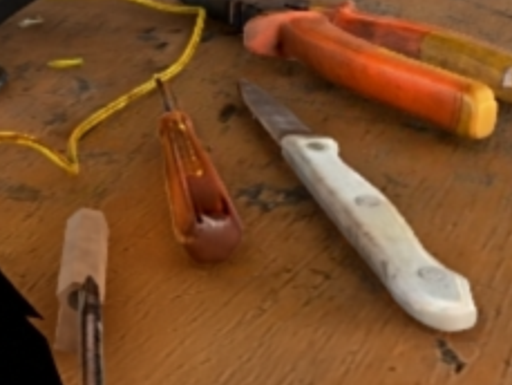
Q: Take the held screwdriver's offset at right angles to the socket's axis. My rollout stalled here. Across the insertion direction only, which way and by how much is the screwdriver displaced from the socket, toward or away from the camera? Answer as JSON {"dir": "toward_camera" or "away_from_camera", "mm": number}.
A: {"dir": "toward_camera", "mm": 10}
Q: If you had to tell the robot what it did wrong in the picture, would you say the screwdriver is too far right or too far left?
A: I'd say it's too far right.
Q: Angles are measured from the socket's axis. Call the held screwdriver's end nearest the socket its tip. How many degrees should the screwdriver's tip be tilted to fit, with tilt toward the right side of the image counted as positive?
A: 3.8°
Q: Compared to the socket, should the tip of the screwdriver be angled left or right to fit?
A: Right.
